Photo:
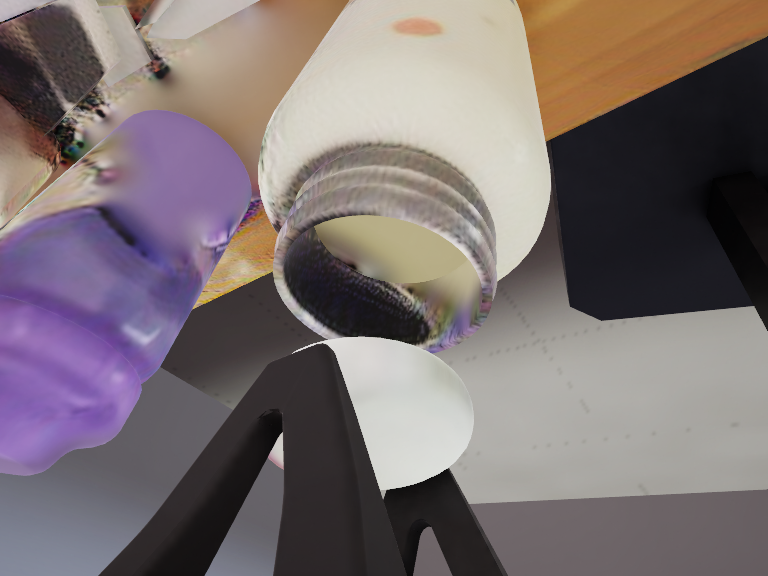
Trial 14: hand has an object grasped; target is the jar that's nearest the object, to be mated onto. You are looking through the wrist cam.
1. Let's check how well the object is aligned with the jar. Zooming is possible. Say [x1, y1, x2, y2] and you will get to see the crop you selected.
[160, 120, 560, 520]
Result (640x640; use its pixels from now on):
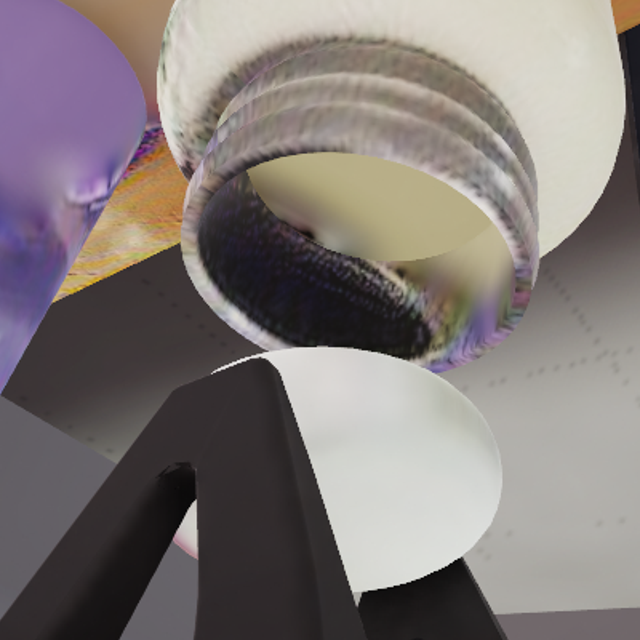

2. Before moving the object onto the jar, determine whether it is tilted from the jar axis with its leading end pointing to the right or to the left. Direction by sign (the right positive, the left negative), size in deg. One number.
-8

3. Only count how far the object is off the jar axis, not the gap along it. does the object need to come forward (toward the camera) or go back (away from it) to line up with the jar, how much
forward, 26 mm

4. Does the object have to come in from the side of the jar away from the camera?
Yes

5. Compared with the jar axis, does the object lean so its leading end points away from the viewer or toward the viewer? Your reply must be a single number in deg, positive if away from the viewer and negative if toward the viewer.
7

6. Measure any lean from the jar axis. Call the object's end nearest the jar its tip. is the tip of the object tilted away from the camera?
yes

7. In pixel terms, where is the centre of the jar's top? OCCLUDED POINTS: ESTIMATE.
(352, 280)

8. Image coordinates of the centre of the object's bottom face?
(327, 438)

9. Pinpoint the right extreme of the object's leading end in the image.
(472, 450)

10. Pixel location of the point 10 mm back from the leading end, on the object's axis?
(324, 498)

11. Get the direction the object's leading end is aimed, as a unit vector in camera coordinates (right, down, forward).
[0.00, -0.68, 0.73]

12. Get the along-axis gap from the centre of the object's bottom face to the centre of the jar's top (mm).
10

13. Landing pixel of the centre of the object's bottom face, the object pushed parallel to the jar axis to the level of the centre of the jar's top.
(338, 382)

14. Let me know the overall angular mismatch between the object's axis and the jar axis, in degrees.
10
